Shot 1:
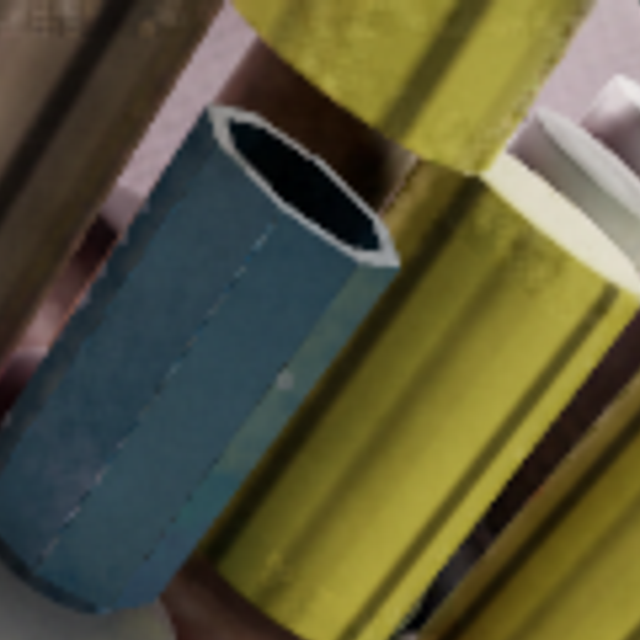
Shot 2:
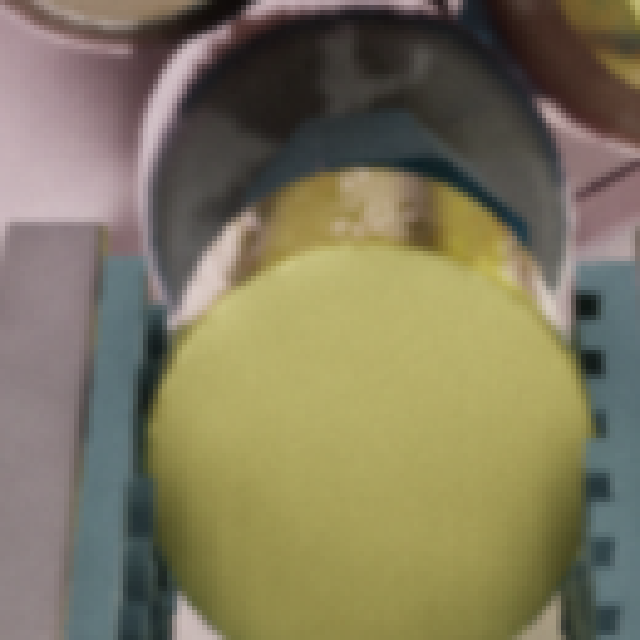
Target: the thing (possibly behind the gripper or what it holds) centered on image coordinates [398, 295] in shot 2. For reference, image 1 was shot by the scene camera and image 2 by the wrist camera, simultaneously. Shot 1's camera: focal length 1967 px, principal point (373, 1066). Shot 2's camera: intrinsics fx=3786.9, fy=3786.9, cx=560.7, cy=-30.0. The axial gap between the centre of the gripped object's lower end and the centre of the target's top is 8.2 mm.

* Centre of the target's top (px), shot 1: (305, 186)
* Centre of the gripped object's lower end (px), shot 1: (353, 70)
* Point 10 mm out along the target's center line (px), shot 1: (395, 55)
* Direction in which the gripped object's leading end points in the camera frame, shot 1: [-0.55, 0.64, 0.53]
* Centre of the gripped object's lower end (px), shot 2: (367, 361)
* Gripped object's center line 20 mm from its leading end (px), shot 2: (369, 417)
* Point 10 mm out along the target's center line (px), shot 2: (411, 319)
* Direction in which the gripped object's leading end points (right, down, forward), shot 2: [-0.06, -0.03, 1.00]
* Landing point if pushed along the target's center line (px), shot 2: (358, 339)
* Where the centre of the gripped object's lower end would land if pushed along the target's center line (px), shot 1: (279, 179)
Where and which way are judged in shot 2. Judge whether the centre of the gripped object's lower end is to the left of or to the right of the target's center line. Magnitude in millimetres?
2 mm left
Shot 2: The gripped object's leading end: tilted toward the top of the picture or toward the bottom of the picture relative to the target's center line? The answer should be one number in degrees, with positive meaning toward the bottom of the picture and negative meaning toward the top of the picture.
0.8
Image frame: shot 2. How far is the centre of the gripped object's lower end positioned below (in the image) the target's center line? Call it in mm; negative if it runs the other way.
2
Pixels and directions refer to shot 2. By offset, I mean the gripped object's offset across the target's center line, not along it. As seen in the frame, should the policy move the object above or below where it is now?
Above
